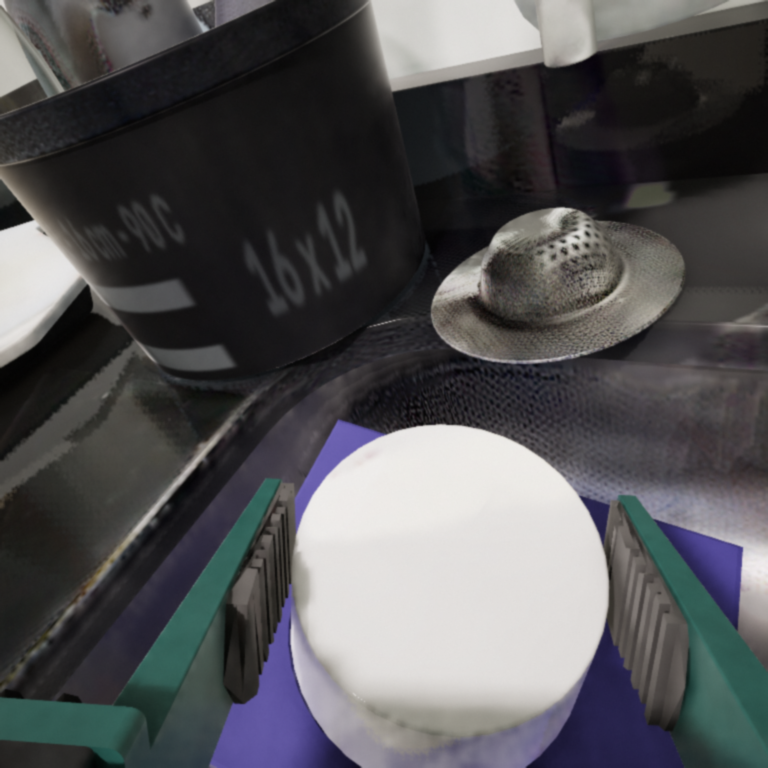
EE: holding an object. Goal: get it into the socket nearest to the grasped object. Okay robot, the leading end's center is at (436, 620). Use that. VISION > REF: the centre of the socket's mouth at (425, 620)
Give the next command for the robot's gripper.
Swing the object's back end 2 degrees left and 3 degrees farther from the camera, pivoting on its leading end. Move the object 3.1 mm left and 4.9 mm farther from the camera. Then push it straight in.
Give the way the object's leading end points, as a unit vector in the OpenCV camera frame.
[0.01, 0.58, 0.81]
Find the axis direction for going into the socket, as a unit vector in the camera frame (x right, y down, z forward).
[0.05, 0.62, 0.78]
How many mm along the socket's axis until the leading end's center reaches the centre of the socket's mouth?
16.2 mm
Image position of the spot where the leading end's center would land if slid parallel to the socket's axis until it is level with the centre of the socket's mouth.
(435, 638)
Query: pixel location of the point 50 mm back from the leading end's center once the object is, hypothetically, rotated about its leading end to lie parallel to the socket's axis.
(439, 545)
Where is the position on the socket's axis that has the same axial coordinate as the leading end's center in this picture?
(425, 602)
